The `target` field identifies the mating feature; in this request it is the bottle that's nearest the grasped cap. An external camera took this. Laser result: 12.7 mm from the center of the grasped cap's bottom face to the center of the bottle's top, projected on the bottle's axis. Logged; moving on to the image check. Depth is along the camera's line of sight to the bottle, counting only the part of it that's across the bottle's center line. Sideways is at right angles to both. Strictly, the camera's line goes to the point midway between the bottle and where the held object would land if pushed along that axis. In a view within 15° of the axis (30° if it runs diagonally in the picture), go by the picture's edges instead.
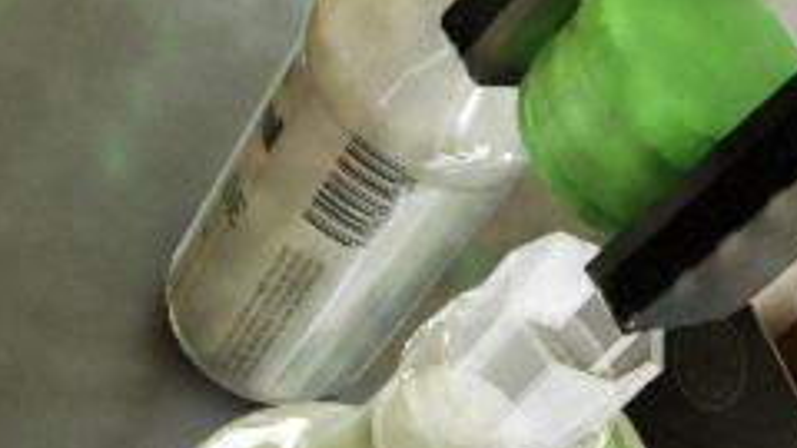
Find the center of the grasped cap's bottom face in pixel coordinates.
[622, 152]

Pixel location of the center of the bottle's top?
[587, 311]

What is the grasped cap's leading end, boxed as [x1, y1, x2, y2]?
[514, 56, 722, 255]

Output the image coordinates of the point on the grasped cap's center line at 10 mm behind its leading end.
[674, 92]

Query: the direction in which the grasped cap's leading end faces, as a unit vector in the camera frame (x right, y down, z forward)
[-0.53, 0.48, 0.70]

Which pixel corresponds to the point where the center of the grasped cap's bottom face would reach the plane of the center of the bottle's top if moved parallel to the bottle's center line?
[561, 222]

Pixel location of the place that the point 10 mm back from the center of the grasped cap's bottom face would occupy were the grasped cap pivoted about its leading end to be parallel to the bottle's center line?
[674, 92]

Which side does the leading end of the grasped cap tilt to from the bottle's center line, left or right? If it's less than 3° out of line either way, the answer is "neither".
neither

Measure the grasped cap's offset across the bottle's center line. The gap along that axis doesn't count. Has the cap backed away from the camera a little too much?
Yes

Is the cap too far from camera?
Yes

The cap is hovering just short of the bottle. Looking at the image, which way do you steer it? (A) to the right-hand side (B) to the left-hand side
A
